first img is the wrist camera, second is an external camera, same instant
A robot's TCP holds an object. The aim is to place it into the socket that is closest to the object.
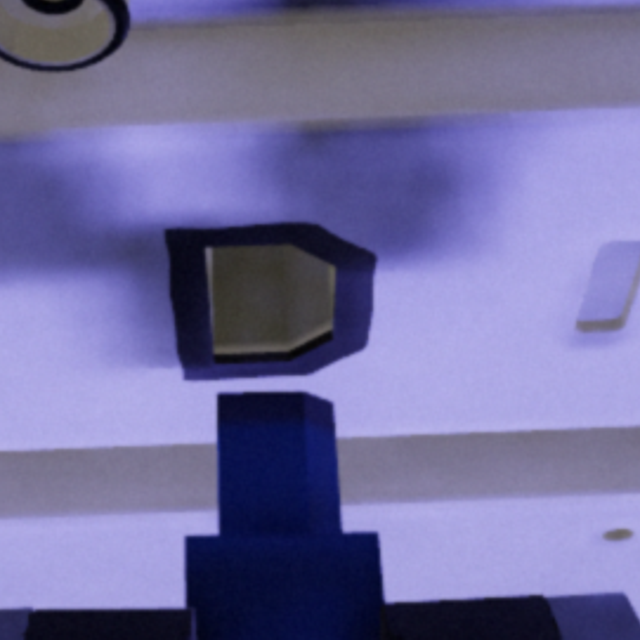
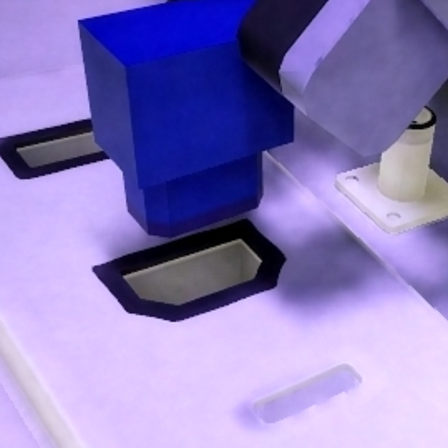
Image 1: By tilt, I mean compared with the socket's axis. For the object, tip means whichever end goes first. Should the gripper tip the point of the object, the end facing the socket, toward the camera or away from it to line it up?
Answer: Away from it

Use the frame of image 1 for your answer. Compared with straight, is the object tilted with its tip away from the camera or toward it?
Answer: It's tilted with its tip toward the camera.

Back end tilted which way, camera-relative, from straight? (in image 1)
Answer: Away from the camera.
